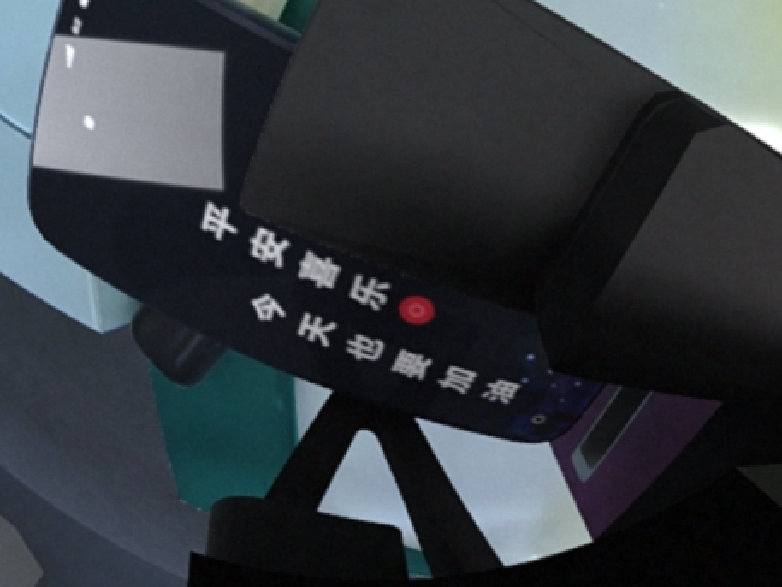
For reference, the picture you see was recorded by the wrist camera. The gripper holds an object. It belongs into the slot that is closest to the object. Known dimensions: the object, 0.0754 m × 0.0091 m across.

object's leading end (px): (623, 351)
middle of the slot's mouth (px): (650, 367)
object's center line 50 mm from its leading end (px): (447, 294)
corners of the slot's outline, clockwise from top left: (712, 244), (734, 261), (590, 472), (578, 447)
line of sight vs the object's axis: 54.8°
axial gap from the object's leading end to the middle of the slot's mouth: 12.2 mm
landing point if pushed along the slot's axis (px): (656, 359)
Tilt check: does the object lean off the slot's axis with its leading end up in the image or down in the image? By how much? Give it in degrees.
down, 1.0°
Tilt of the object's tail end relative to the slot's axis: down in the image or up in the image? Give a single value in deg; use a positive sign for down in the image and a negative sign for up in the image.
-1.0
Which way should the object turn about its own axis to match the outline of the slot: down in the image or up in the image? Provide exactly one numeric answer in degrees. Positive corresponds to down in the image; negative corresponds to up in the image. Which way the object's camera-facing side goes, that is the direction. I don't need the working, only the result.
-4.4
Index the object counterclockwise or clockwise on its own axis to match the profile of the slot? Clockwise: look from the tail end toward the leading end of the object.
counterclockwise
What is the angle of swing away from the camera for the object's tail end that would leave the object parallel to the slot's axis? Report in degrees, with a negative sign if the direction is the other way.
-1.3
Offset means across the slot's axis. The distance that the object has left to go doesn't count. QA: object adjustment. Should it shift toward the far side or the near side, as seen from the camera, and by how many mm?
Far side, 1.9 mm
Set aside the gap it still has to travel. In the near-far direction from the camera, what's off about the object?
It's too near the camera.
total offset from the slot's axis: 3.1 mm
